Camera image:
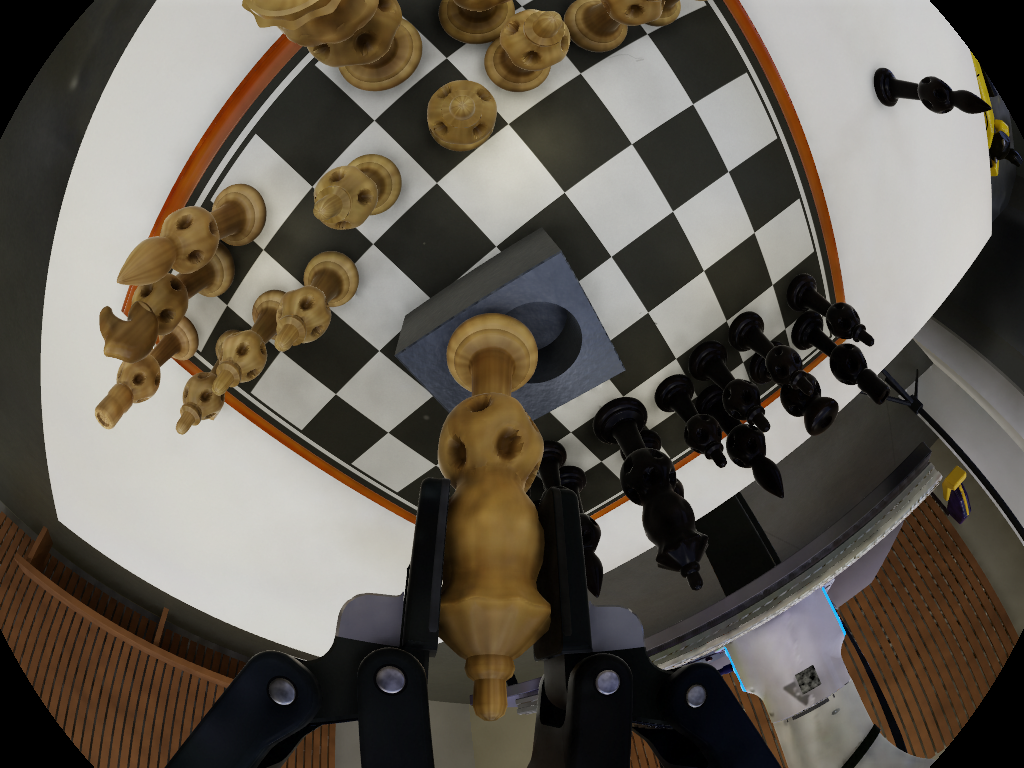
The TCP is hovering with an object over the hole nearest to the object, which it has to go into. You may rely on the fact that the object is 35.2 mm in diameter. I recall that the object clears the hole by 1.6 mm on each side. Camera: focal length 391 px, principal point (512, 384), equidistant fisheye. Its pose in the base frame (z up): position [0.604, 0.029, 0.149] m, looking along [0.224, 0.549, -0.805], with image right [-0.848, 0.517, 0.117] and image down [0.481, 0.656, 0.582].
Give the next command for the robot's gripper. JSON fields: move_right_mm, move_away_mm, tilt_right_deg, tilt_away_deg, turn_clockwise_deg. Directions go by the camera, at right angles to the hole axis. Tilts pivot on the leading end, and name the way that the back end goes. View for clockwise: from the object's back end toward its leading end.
{"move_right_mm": 17.8, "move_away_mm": 4.4, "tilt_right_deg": 4, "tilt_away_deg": 1, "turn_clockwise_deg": 0}

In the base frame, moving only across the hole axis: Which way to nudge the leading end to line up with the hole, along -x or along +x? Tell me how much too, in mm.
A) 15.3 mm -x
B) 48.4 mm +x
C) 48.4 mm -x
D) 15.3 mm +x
A

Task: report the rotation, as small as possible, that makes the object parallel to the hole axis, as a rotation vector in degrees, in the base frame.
[-3, -3, 0]

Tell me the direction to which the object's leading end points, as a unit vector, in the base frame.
[-0.06, 0.05, -1.00]

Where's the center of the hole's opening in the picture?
(536, 345)

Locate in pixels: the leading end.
(492, 352)

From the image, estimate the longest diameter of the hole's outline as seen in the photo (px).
94

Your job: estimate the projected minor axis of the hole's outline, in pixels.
80

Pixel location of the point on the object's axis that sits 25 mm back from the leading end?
(492, 390)

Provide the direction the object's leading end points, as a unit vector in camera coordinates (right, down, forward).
[-0.04, -0.58, 0.82]

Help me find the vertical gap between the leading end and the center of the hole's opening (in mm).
4.7

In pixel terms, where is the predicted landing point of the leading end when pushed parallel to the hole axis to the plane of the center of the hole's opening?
(491, 346)

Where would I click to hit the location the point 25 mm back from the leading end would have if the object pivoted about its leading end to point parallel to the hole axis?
(497, 390)
